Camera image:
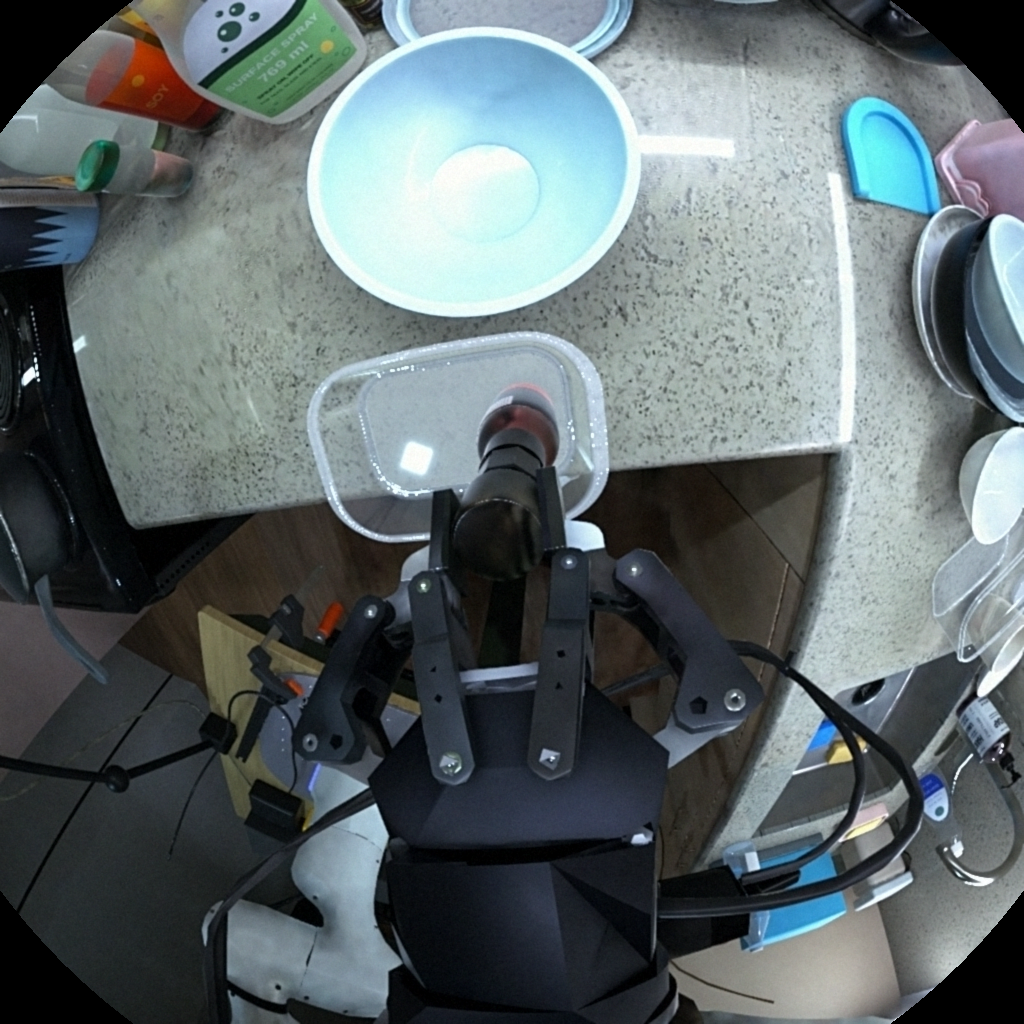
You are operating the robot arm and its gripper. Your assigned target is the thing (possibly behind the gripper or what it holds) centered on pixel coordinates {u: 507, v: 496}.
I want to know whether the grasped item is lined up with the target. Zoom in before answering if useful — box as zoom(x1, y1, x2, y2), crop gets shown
zoom(430, 410, 590, 570)
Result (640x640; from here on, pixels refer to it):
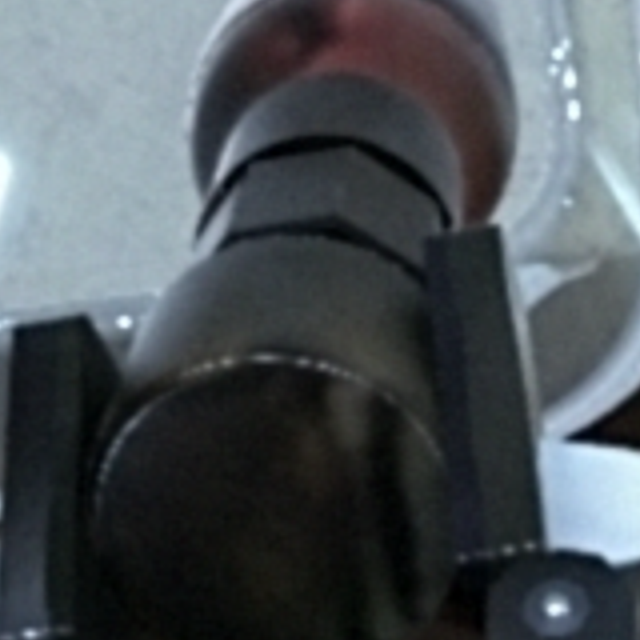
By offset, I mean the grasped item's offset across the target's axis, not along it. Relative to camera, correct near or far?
Near
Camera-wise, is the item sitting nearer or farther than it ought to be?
farther
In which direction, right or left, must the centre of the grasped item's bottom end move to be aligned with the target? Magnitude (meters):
0.0002 m right
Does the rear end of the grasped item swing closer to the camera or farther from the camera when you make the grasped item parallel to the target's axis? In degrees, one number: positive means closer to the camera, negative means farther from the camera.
1
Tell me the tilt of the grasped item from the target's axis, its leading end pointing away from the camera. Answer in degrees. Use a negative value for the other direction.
-1
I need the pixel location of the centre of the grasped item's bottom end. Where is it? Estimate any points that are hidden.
(298, 395)
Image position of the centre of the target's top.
(310, 347)
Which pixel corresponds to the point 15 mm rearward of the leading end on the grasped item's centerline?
(285, 471)
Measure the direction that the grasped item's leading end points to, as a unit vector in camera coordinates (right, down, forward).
[0.06, -0.46, 0.89]
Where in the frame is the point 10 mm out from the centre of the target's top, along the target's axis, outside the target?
(301, 390)
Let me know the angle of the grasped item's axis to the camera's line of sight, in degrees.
27
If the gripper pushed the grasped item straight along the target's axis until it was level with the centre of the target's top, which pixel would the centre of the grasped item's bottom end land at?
(302, 376)
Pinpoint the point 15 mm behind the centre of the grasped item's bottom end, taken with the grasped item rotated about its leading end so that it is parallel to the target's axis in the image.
(283, 467)
